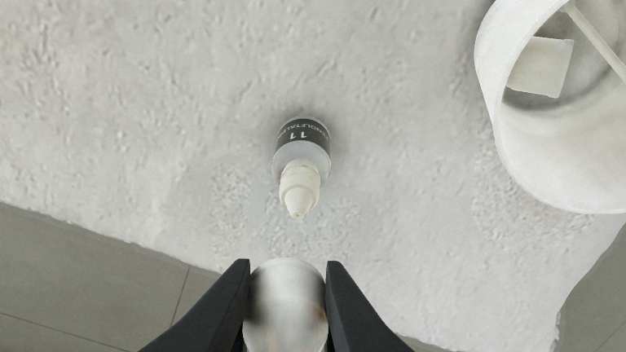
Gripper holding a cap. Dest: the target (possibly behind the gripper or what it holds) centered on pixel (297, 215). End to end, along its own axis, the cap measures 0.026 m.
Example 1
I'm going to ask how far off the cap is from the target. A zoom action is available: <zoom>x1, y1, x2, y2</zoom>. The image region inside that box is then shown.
<zoom>180, 120, 410, 350</zoom>
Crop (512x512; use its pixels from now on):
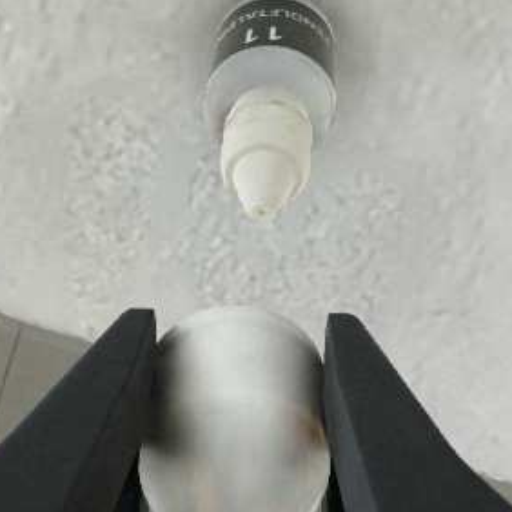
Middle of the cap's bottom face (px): [235, 377]
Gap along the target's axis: 36 mm
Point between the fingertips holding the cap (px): [240, 354]
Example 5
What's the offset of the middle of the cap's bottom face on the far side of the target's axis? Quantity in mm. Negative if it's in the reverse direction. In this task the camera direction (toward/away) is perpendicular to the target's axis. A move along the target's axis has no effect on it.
-2
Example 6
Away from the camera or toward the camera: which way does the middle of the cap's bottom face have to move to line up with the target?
Away
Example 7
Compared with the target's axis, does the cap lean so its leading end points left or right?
Left
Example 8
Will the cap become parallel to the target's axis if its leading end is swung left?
No
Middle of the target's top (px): [260, 212]
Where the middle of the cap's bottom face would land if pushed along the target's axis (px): [261, 198]
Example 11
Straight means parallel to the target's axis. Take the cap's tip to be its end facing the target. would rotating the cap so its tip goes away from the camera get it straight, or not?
no
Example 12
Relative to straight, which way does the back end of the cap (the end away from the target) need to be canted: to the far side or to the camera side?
Far side
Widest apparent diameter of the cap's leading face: 178 px
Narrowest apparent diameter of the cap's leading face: 144 px
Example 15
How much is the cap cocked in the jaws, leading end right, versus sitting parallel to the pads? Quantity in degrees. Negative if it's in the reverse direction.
-2
